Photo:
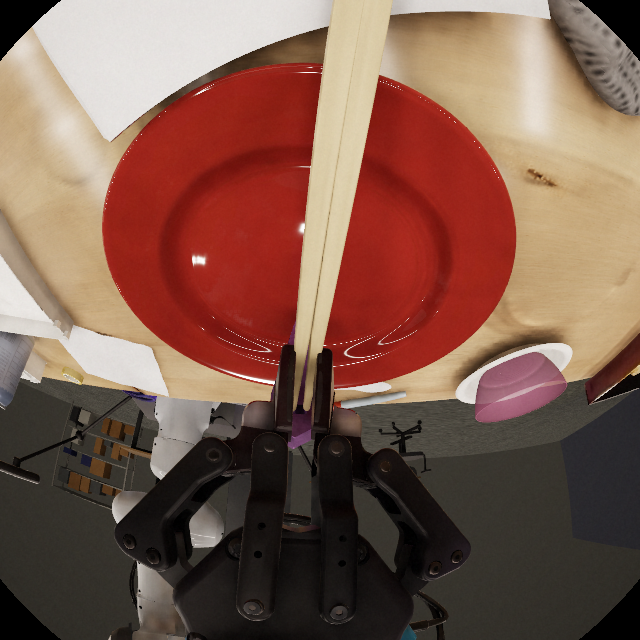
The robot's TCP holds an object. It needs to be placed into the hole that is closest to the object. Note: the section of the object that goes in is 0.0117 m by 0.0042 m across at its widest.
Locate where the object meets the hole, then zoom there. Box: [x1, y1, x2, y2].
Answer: [240, 350, 340, 450]
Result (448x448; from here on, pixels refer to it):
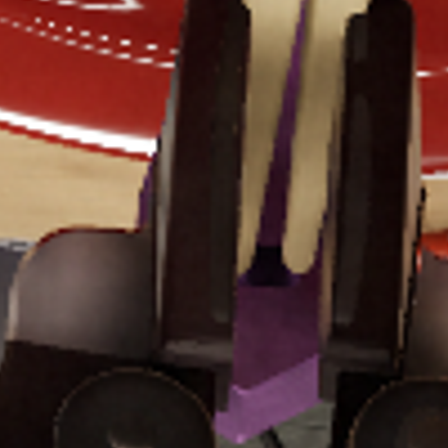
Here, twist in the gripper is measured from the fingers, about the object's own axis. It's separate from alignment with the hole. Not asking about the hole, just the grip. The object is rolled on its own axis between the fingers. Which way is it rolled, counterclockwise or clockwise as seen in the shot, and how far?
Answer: Counterclockwise, 7°
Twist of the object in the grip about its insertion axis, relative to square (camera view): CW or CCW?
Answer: CCW
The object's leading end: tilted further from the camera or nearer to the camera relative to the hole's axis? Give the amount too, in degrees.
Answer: nearer, 10 deg
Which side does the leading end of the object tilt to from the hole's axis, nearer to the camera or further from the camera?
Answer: nearer
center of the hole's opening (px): (248, 264)
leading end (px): (267, 259)
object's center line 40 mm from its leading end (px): (294, 70)
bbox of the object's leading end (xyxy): [220, 244, 313, 275]
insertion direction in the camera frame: [-0.11, 0.59, 0.80]
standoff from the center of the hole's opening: 4.2 mm
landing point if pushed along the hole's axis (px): (265, 269)
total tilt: 10 deg
